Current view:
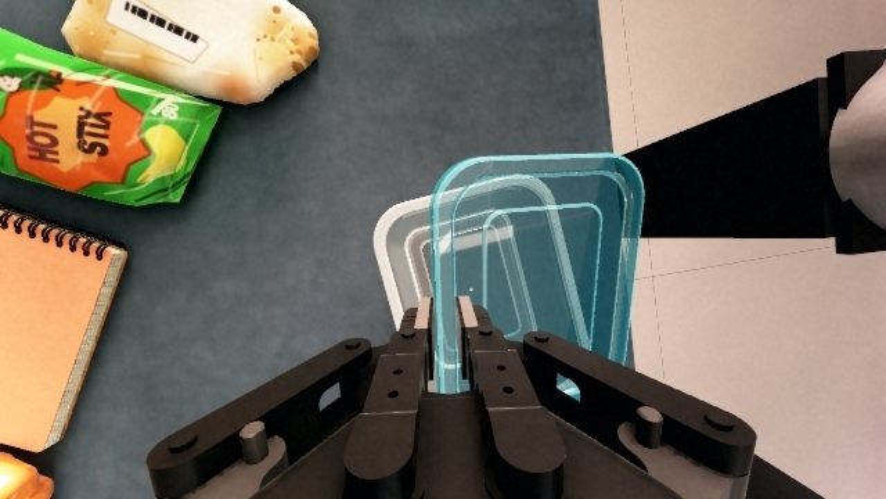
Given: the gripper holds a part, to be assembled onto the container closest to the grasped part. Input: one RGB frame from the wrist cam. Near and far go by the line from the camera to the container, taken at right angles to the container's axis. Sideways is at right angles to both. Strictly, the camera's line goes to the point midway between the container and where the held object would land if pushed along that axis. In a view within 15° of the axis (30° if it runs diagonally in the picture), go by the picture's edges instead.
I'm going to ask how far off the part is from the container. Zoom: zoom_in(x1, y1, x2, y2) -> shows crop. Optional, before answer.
zoom_in(220, 19, 700, 499)
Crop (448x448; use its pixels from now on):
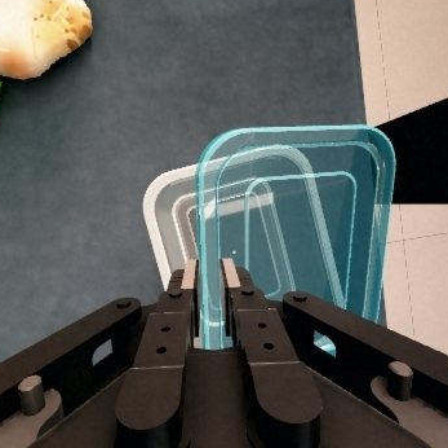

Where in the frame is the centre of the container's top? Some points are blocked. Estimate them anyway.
(249, 264)

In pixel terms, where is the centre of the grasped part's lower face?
(294, 255)

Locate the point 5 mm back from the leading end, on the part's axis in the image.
(299, 258)

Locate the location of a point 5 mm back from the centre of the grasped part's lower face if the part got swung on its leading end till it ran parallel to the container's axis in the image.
(298, 257)

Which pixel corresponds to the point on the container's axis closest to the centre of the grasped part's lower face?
(258, 271)

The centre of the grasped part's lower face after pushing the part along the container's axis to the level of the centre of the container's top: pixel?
(281, 249)

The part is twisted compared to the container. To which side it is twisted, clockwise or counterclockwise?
Clockwise

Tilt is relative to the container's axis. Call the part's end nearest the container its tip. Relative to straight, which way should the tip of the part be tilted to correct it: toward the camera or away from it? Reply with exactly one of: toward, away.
away

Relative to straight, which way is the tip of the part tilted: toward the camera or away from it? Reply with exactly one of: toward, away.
toward

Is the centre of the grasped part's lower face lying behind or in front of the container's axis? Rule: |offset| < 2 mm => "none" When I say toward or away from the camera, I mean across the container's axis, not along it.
behind

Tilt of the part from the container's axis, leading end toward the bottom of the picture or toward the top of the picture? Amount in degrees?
3.9 degrees up

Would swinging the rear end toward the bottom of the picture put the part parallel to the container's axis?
no

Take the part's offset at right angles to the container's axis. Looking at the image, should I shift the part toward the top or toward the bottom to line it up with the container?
Shift it toward the bottom of the image.

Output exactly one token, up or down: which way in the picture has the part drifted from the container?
up
